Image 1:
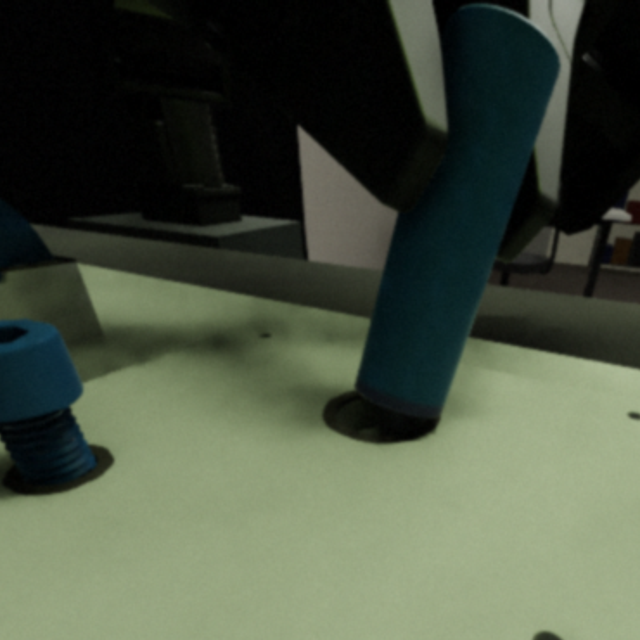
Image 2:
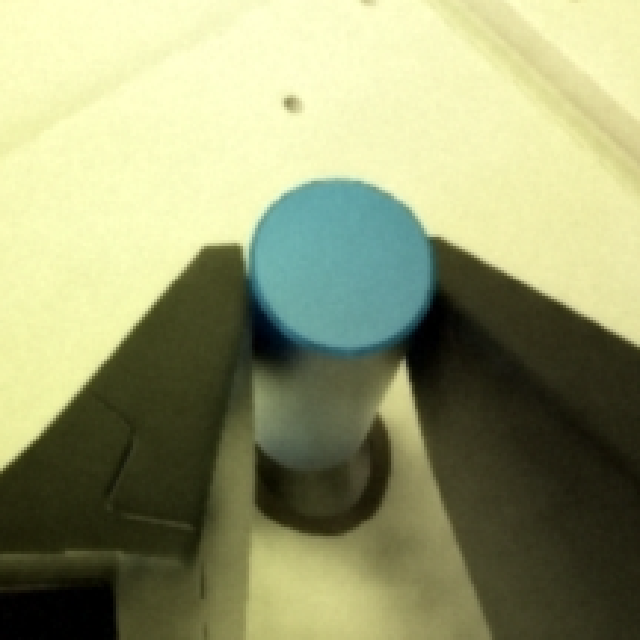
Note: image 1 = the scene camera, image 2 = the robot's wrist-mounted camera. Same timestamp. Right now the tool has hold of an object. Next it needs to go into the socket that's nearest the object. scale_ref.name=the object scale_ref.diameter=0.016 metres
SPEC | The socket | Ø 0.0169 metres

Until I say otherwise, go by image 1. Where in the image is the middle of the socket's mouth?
x=381, y=412

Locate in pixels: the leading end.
x=398, y=401

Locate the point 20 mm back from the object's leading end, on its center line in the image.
x=434, y=281

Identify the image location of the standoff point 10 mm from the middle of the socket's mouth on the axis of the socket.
x=382, y=359

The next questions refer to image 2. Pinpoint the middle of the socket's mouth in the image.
x=311, y=444

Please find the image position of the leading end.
x=307, y=404

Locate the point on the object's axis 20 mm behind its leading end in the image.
x=318, y=358

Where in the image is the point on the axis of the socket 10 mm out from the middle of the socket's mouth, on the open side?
x=342, y=417

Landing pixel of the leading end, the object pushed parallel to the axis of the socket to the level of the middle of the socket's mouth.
x=296, y=414

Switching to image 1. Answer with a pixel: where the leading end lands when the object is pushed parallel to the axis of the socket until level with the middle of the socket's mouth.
x=397, y=419

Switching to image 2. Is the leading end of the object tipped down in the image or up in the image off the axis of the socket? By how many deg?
6° up

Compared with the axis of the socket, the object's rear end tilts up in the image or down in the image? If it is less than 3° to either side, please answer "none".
down

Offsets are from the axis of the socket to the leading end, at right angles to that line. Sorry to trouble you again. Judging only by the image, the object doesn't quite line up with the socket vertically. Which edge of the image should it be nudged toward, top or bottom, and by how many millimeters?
Bottom, 3.6 mm

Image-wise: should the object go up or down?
Down

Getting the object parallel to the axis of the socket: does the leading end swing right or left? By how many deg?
18° left

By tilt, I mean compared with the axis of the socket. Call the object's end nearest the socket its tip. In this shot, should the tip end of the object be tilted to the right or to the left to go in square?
It should be tilted to the left.

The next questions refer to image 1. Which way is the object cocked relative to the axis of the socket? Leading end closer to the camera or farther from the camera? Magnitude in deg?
12° closer

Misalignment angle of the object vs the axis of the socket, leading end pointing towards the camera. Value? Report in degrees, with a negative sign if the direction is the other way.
12

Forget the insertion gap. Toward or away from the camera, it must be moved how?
Away from the camera

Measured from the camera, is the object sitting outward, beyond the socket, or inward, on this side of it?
Inward
